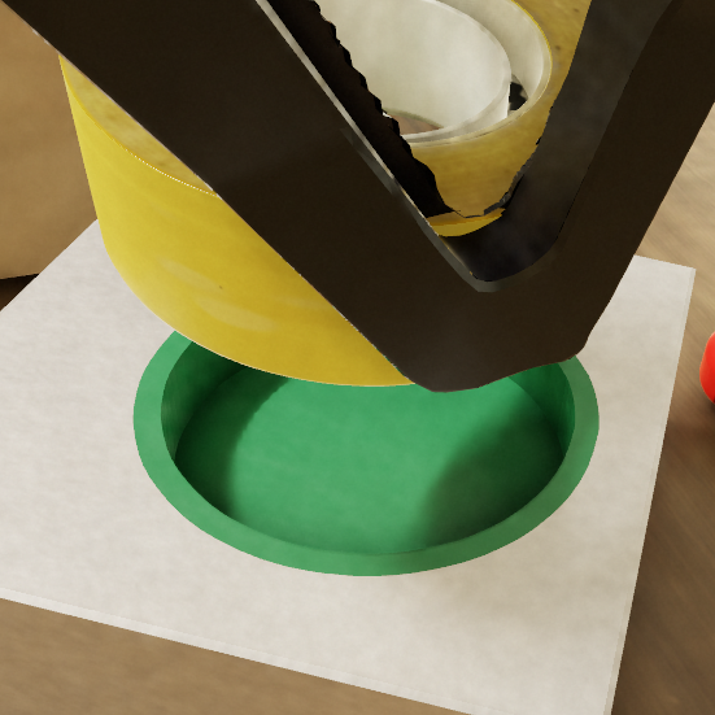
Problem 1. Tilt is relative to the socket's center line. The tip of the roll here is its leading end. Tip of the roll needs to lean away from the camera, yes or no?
No

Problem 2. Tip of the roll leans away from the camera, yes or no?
Yes

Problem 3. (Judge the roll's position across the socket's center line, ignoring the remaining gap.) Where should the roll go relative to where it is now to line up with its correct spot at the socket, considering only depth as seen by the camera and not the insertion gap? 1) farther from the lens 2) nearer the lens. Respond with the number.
1
